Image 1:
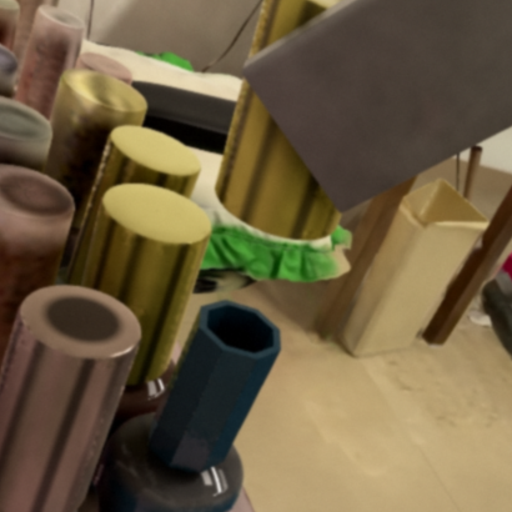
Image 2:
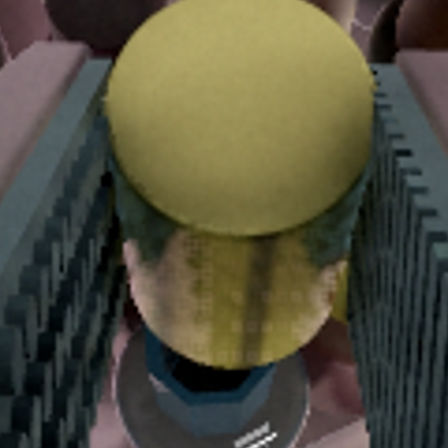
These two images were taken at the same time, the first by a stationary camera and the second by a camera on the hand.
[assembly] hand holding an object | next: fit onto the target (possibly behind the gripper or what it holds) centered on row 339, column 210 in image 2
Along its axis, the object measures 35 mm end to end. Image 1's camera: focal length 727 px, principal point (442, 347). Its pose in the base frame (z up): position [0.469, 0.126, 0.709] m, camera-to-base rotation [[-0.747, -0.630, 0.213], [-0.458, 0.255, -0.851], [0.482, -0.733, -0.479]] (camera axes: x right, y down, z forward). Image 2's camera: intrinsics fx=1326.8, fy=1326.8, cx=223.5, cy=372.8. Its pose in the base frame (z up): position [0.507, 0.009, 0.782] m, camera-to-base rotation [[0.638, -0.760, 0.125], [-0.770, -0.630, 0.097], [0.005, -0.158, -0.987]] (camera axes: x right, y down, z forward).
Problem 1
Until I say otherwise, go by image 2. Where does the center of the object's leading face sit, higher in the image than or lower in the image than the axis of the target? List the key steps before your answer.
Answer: Leading end at (234, 267), target at (210, 339)
Gap along the axis ≈ 24.4 mm
Pushed straight on, it lands at (232, 316)
Its miss has a component of 23.1 px up in the image
Scale that way ≈ 8.38 px/mm
Offset = 23.1 / 8.38 = 2.8 mm
Answer: higher
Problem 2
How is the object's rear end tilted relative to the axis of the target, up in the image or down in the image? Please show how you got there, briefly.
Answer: Leading end at (234, 267)
30 mm back along its center line: (240, 136)
If it were straight, that would be at (239, 175)
The difference has a component of 39.9 px up in the image
At about 12.47 px/mm, that's 39.9 / 12.47 = 3.2 mm
Its rear end leans asin(3.2 / 30) = 6° that way, so its leading end points down in the image
Answer: up
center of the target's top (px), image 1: (241, 328)
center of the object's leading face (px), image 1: (277, 207)
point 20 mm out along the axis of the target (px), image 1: (282, 241)
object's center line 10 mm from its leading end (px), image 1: (293, 154)
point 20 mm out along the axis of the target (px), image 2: (209, 304)
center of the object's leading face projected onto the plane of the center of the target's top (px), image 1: (228, 315)
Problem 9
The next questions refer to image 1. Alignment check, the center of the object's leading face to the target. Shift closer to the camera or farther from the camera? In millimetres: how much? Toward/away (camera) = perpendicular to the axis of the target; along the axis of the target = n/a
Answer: closer, 2.1 mm
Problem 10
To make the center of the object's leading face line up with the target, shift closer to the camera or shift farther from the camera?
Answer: closer
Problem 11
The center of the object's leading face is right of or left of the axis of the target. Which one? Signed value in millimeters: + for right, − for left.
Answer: -3.1
